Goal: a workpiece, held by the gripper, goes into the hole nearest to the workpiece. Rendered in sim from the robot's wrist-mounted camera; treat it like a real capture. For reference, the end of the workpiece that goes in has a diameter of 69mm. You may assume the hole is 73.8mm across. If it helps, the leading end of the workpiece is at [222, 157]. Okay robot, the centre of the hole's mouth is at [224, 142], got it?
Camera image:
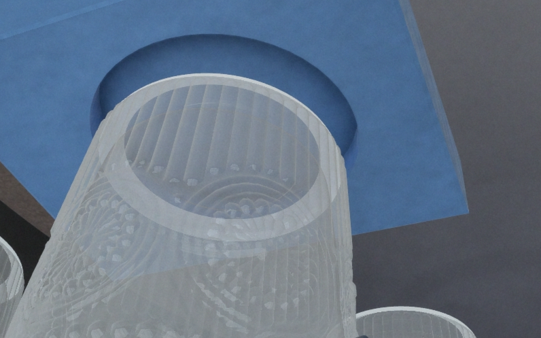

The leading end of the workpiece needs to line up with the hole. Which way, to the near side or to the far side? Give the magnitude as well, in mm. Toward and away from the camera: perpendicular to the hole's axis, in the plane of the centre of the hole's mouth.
near side, 3 mm

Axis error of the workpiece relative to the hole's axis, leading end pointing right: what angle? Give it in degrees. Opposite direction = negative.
1

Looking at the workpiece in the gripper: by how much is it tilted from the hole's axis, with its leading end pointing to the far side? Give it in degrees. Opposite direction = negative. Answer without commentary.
-1

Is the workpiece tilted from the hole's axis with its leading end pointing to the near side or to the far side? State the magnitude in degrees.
near side, 1°
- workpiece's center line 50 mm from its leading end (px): [193, 319]
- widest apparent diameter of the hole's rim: 270 px
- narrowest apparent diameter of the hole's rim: 189 px
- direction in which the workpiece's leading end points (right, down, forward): [0.07, -0.70, 0.71]
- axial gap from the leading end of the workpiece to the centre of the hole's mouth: 3 mm
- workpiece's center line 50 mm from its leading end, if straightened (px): [196, 318]
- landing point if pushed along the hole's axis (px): [223, 150]
